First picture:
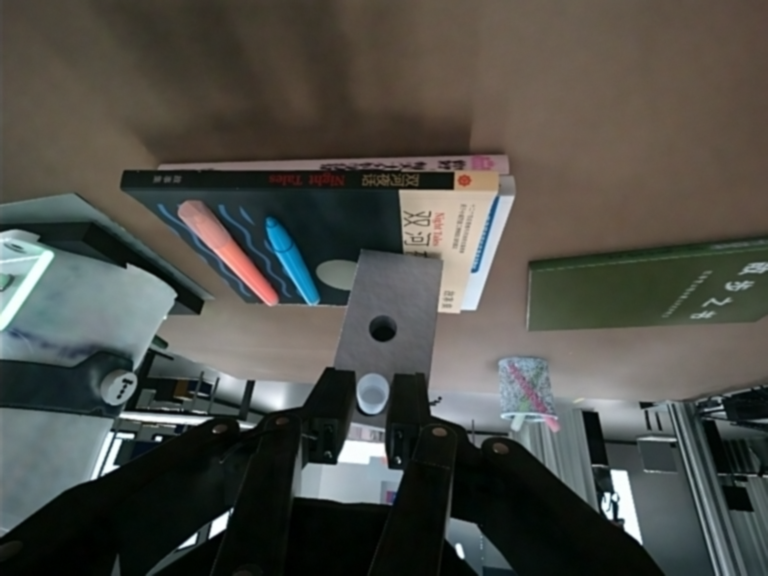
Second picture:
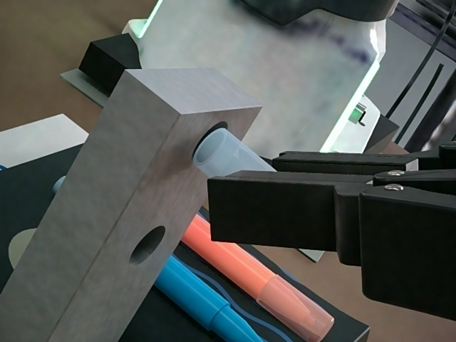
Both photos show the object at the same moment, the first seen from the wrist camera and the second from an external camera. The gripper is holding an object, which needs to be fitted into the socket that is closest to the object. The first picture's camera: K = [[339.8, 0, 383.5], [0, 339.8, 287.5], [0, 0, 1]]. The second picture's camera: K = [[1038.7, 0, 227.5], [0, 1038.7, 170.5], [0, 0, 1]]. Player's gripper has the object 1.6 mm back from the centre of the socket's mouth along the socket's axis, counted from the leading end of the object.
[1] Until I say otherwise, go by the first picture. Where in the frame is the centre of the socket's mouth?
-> (369,399)
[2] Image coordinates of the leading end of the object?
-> (372,399)
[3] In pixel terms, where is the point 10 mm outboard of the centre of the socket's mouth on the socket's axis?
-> (367,396)
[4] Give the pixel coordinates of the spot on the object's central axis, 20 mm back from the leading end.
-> (372,393)
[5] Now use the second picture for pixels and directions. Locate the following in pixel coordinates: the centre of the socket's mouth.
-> (209,143)
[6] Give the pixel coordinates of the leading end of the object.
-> (210,147)
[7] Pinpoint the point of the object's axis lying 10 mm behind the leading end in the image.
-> (232,165)
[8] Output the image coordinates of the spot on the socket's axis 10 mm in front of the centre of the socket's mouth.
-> (232,161)
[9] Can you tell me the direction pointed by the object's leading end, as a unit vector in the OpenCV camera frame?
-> [-0.70, -0.60, 0.38]
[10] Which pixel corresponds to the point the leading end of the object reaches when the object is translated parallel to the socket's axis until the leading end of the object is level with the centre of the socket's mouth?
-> (206,144)
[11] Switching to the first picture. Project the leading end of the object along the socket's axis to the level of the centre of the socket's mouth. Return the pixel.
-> (372,399)
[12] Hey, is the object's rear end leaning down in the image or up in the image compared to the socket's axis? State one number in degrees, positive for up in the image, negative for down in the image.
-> -0.3
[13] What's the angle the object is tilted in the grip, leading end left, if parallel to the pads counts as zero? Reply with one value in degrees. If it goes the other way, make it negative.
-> 3.9
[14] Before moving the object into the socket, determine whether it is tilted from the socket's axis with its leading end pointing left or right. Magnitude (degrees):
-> 4.1° left
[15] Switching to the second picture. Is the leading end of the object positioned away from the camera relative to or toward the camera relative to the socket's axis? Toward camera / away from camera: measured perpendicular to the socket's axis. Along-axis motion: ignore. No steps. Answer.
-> Toward
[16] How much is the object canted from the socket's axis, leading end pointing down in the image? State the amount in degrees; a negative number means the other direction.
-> -1.8
